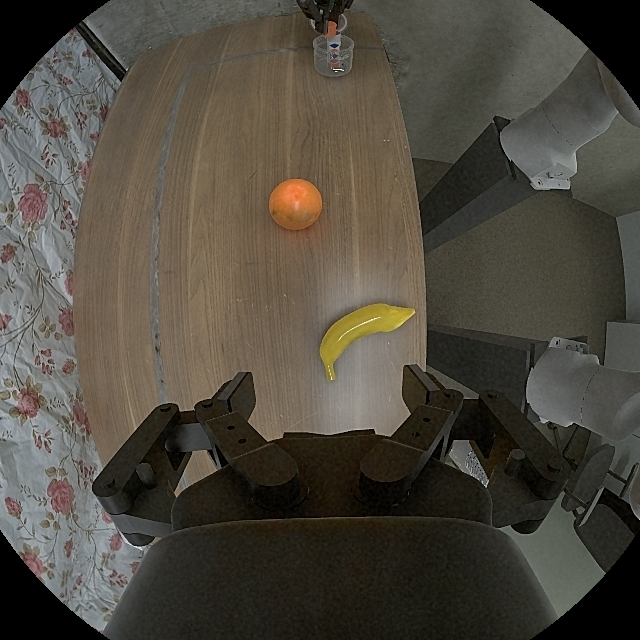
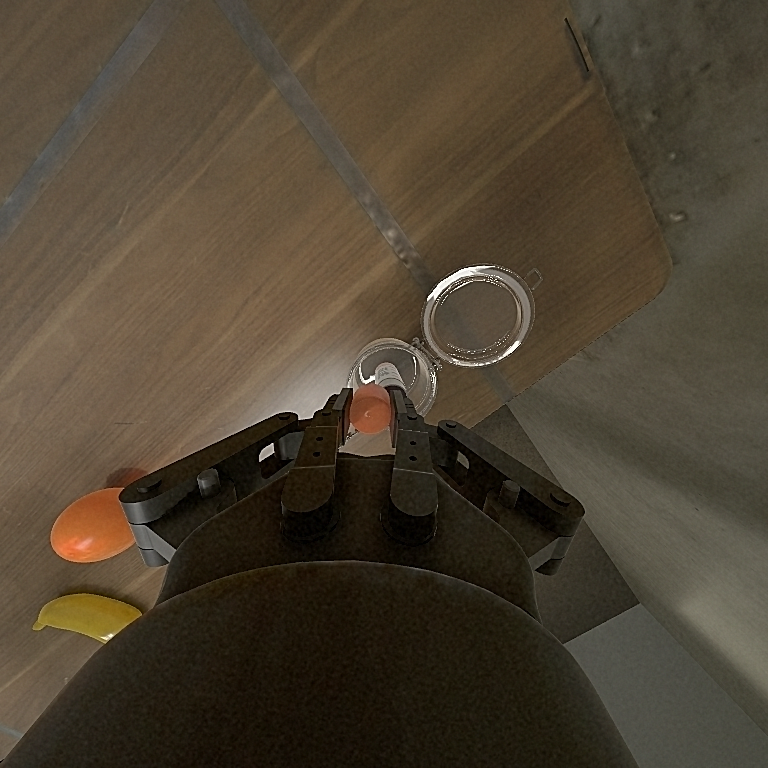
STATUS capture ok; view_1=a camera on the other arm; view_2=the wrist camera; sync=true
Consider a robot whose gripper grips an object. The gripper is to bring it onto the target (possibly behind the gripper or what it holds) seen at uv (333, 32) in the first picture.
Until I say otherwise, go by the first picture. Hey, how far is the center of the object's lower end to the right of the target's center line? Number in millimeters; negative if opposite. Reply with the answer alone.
-10.2
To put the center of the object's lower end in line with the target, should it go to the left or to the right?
Right
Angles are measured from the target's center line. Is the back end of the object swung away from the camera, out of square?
No
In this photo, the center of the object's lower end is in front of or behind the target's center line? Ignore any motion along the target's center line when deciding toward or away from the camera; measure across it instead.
In front
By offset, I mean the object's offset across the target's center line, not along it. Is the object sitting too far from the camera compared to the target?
No
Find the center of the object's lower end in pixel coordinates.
(328, 33)
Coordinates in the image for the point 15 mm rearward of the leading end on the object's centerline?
(328, 27)
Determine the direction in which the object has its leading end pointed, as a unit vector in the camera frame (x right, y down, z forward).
[-0.02, -0.10, 0.99]
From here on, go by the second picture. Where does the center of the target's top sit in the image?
(392, 400)
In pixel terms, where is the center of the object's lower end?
(371, 400)
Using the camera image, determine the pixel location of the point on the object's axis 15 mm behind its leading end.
(370, 409)
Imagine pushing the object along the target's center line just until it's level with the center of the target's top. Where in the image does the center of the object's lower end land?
(371, 398)
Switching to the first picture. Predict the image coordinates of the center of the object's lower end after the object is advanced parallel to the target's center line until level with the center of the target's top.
(328, 35)
